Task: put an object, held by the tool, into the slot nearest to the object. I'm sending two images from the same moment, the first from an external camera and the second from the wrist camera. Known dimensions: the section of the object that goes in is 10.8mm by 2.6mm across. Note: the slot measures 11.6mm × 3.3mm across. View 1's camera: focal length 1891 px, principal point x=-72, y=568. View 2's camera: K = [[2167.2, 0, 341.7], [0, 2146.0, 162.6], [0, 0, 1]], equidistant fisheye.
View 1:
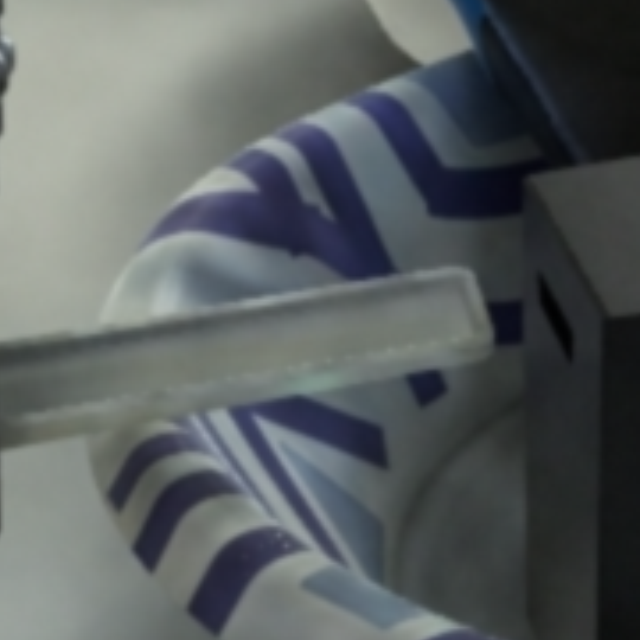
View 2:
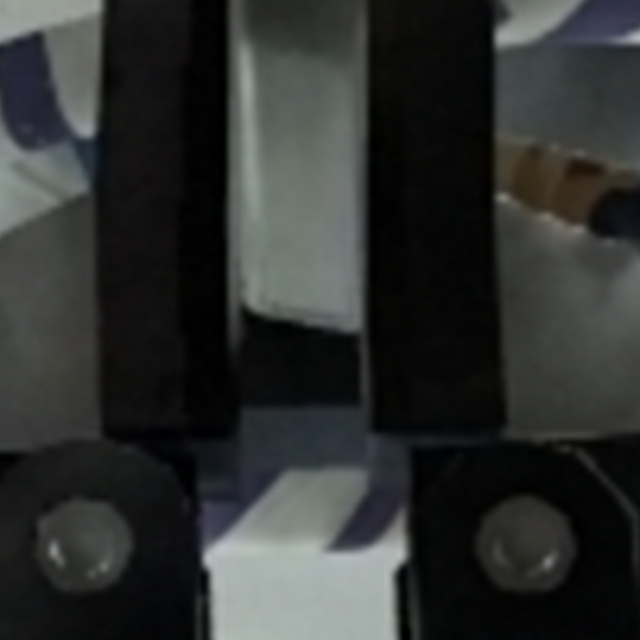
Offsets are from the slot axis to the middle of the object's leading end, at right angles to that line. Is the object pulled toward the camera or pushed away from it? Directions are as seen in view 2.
pulled
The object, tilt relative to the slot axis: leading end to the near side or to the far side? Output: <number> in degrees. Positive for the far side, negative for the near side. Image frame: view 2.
-2
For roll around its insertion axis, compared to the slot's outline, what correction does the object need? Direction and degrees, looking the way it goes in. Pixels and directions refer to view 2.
Counterclockwise 12°
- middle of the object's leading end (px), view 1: x=483, y=311
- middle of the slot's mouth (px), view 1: x=555, y=317
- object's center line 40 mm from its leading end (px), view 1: x=18, y=398
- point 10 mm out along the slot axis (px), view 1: x=435, y=336
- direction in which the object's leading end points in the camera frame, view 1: [0.97, -0.17, -0.15]
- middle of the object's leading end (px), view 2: x=309, y=312
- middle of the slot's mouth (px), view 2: x=307, y=321
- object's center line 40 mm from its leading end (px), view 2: x=309, y=74
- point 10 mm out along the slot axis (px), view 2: x=306, y=277
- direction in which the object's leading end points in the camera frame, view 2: [-0.01, 0.46, 0.89]
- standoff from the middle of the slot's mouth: 5.9 mm
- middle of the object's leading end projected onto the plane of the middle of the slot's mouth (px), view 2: x=310, y=337
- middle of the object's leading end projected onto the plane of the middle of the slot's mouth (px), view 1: x=554, y=300
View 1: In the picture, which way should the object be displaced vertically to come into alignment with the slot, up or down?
Down
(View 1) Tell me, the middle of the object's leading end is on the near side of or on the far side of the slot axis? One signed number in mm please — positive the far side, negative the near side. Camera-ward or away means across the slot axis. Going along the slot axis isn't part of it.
-0.7
